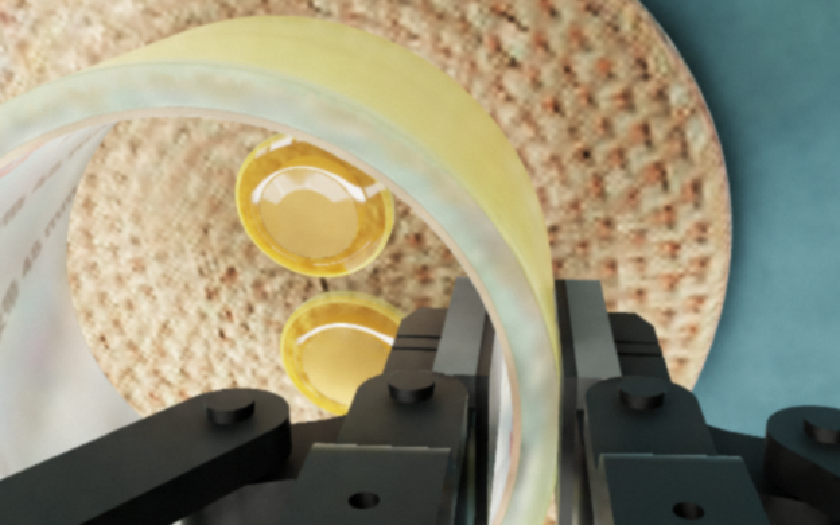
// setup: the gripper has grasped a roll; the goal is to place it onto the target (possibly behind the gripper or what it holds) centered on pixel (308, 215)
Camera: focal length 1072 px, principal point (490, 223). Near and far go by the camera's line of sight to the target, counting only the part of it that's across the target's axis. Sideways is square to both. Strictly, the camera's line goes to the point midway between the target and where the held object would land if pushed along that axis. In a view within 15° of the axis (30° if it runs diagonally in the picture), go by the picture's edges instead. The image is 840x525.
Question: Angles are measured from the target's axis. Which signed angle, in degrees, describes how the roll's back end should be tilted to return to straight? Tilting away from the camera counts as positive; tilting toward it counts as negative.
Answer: +13.6°
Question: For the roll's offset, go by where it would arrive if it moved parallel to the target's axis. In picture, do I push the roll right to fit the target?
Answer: No
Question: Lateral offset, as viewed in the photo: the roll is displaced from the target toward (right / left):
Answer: Right
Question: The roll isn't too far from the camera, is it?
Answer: Yes, it is.
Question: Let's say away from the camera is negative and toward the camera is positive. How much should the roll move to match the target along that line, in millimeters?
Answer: +2 mm
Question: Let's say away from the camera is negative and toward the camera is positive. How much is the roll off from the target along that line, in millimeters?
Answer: -2 mm
